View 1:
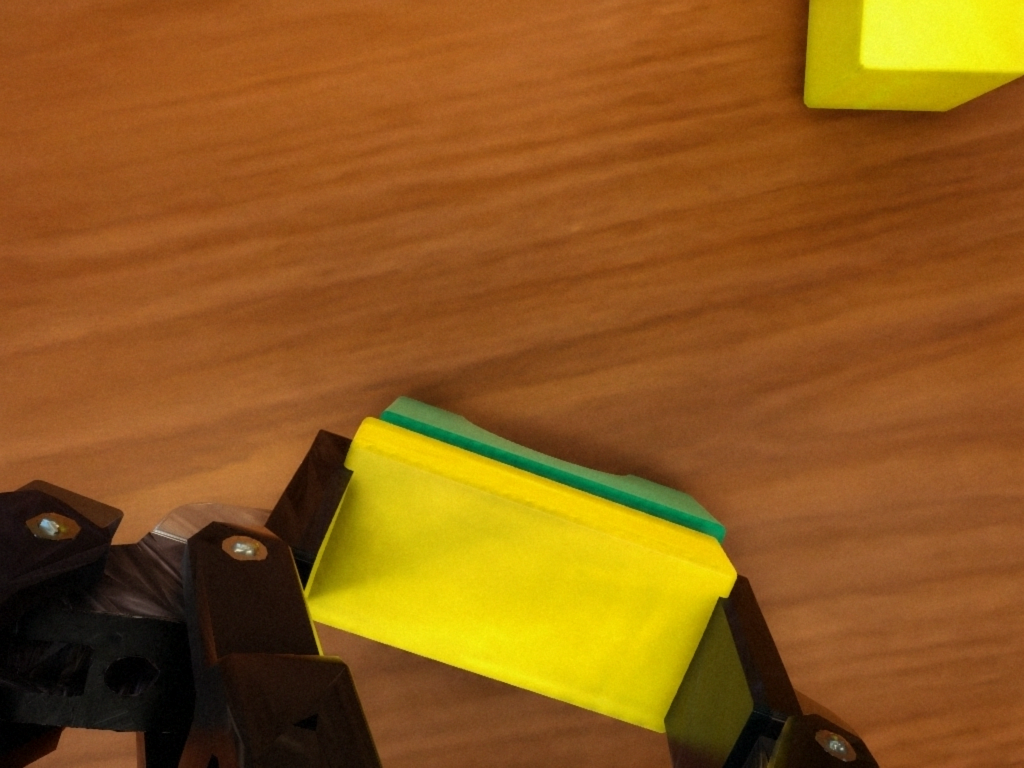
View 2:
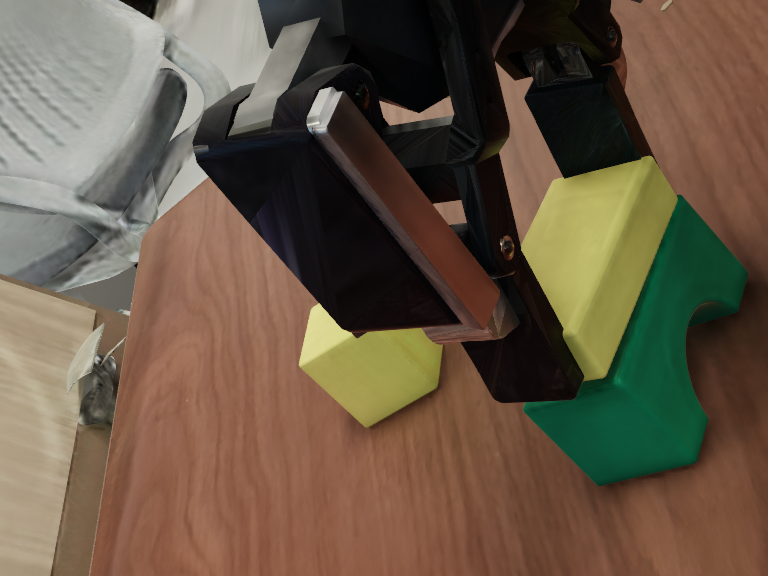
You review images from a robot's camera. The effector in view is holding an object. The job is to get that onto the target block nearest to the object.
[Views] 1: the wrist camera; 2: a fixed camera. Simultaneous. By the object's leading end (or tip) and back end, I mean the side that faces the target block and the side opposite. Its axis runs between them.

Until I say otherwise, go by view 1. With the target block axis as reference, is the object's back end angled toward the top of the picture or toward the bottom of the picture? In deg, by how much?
down, 8.2 deg
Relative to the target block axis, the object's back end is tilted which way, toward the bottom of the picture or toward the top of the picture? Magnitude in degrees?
down, 8.2 deg
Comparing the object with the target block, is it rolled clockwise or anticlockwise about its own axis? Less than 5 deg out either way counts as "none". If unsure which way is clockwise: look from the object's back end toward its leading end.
none
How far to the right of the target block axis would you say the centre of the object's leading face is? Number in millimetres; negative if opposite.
-2.4
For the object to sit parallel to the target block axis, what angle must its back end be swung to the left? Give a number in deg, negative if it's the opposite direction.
0.5
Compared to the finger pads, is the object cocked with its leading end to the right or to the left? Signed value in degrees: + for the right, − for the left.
-0.2
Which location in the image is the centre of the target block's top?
(527, 551)
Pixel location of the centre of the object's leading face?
(514, 555)
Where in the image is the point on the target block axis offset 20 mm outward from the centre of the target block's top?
(532, 585)
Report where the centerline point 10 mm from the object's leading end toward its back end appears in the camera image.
(515, 581)
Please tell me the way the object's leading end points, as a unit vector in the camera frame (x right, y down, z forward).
[-0.03, -0.22, 0.98]
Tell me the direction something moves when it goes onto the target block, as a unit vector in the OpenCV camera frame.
[-0.02, -0.07, 1.00]
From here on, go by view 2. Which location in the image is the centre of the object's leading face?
(592, 295)
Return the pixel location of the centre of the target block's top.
(602, 298)
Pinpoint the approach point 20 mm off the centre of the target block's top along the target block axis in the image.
(550, 242)
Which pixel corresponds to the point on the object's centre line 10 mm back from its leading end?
(572, 264)
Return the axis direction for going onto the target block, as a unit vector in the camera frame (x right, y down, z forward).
[0.65, 0.65, 0.40]
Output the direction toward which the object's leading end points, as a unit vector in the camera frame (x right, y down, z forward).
[0.54, 0.71, 0.45]
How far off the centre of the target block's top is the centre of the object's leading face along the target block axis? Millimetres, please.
3.5 mm
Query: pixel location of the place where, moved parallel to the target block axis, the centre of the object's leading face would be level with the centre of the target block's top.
(602, 304)
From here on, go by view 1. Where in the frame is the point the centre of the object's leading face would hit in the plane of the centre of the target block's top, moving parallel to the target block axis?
(513, 550)
